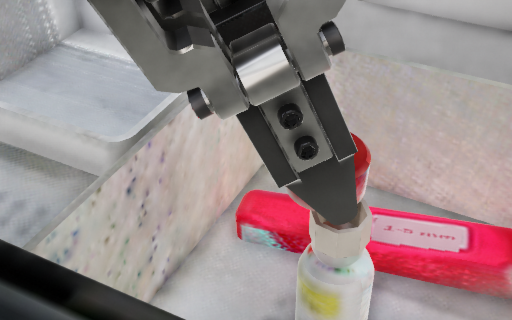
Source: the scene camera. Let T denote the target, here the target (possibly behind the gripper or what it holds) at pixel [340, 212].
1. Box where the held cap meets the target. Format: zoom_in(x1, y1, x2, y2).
zoom_in(230, 90, 420, 280)
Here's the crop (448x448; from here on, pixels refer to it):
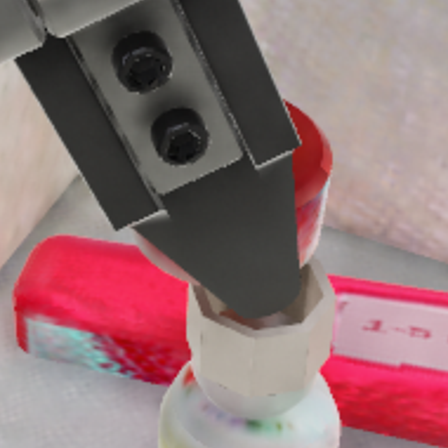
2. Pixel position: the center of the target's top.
(261, 288)
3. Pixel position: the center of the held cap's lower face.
(223, 223)
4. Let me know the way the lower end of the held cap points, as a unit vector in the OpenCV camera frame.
[0.00, 0.74, 0.68]
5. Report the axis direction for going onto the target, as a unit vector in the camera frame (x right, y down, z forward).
[0.02, 0.78, 0.62]
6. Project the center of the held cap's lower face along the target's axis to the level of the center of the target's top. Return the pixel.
(221, 268)
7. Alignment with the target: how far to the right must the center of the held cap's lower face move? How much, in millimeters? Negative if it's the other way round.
5.1
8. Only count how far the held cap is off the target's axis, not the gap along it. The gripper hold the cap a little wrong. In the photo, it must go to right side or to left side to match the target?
Right side
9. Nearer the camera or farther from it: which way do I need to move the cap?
Nearer the camera.
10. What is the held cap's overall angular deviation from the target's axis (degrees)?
4°
